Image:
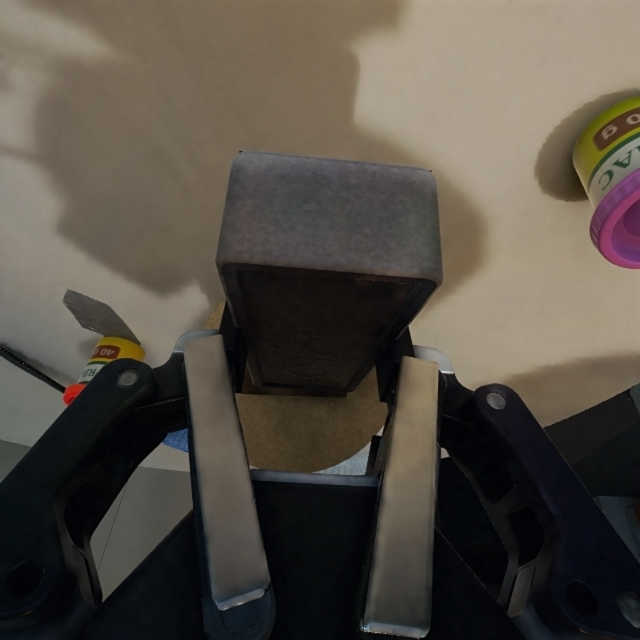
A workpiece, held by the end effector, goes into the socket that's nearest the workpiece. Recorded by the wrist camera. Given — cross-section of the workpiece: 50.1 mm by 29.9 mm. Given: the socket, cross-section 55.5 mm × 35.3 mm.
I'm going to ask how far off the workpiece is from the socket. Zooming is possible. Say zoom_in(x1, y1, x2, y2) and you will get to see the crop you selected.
zoom_in(100, 100, 450, 450)
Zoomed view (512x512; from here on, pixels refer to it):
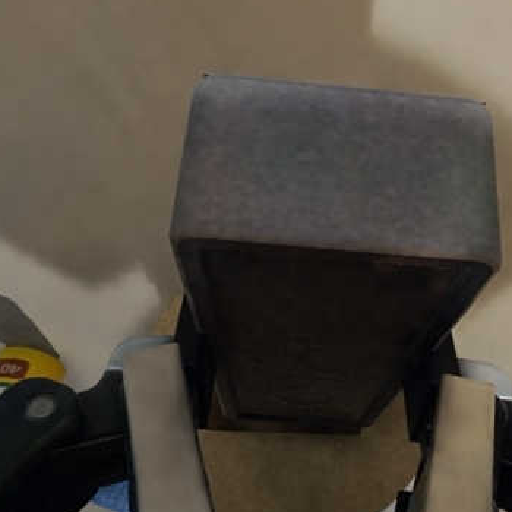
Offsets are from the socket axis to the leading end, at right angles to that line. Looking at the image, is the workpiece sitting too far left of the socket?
No
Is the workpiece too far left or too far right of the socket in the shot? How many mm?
Right, 6.6 mm
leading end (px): [300, 382]
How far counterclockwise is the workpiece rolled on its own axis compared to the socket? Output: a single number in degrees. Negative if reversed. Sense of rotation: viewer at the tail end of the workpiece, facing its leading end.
-0.3
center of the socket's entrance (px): [284, 382]
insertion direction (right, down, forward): [0.09, 0.30, 0.95]
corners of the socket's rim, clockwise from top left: [213, 333], [363, 336], [361, 435], [203, 430]
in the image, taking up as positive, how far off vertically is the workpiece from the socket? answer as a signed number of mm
-1.2 mm
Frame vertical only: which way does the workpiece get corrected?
Toward the top
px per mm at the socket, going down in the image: 2.8
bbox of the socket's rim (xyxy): [203, 333, 363, 435]
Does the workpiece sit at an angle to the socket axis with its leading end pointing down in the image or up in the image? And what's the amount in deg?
down, 3.8°
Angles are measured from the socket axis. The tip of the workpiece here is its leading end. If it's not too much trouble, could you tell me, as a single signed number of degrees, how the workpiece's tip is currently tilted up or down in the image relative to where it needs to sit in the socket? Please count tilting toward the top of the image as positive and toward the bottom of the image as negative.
-3.8°
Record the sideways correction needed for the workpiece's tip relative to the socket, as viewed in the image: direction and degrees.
Right, 10.3°
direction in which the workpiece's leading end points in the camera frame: [-0.09, 0.36, 0.93]
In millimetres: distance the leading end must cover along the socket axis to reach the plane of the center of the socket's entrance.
Unclear from nearly end-on: about 0 to 18 mm. A side view would settle it.
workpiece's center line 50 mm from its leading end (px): [310, 332]
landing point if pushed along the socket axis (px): [302, 385]
